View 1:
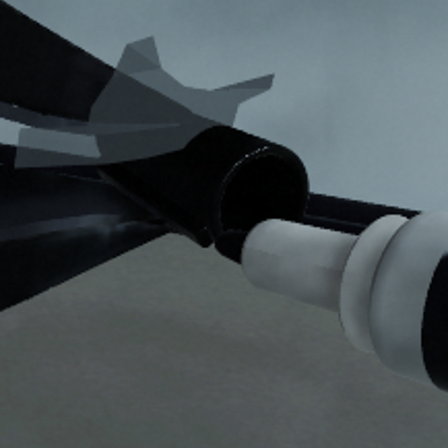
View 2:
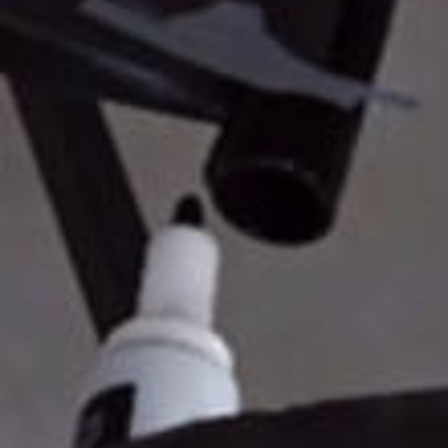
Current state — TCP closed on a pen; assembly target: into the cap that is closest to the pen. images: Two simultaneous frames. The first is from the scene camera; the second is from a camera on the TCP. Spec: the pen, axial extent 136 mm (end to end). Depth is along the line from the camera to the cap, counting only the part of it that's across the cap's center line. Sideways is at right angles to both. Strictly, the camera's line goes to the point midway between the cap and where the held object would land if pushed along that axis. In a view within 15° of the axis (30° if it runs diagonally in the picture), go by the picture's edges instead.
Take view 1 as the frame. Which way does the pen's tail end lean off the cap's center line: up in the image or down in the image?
Up
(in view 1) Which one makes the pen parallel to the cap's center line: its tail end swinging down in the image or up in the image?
Down
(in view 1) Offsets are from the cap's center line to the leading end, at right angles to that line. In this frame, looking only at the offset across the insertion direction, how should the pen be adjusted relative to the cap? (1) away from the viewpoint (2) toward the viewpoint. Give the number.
1
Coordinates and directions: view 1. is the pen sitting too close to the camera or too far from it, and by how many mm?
too close to the camera, 5 mm
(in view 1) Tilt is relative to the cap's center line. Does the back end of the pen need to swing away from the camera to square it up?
No
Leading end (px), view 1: (218, 241)
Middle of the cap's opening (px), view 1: (263, 204)
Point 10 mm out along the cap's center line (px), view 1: (317, 233)
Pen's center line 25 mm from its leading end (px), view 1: (403, 289)
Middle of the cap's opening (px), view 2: (271, 204)
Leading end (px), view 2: (191, 197)
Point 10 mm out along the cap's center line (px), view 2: (245, 273)
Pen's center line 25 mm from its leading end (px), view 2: (164, 375)
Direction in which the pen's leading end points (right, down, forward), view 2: [0.12, -0.70, 0.71]
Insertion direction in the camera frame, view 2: [0.31, -0.73, 0.61]
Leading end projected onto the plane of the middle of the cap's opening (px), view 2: (198, 179)
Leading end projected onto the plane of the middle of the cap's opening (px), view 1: (205, 232)
